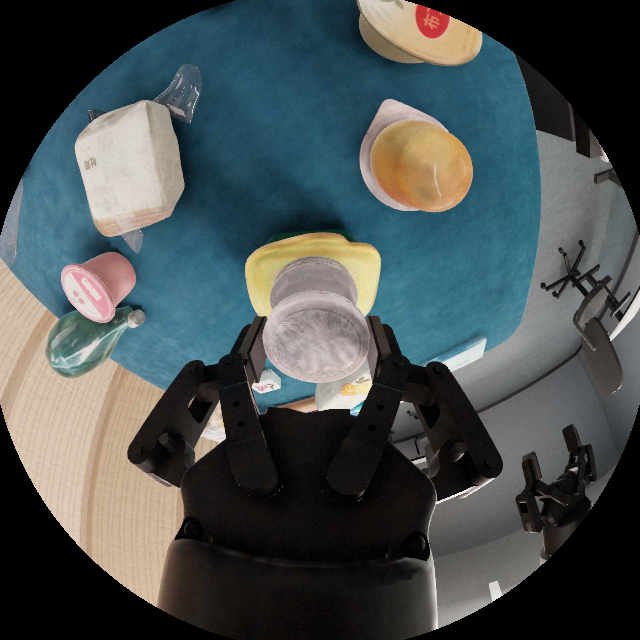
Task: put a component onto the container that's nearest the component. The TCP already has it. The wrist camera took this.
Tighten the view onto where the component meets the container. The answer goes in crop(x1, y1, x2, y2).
crop(210, 230, 380, 400)
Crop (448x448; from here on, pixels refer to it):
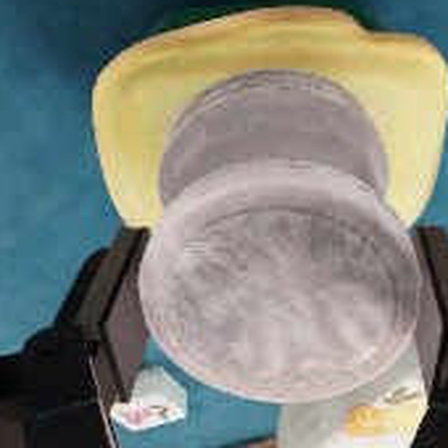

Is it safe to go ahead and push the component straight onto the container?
Not yet. Swing the component's rear end 5 deg to the right and 14 deg further from the camera, pivoting on its leading end. Then guide it straight on.
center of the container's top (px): (277,210)
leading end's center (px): (281,282)
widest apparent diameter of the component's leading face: 270 px
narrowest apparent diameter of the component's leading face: 217 px
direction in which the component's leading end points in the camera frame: [0.03, -0.54, 0.84]
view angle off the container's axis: 44 deg
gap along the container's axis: 24.5 mm
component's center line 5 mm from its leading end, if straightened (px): (282,299)
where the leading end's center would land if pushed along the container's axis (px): (274,207)
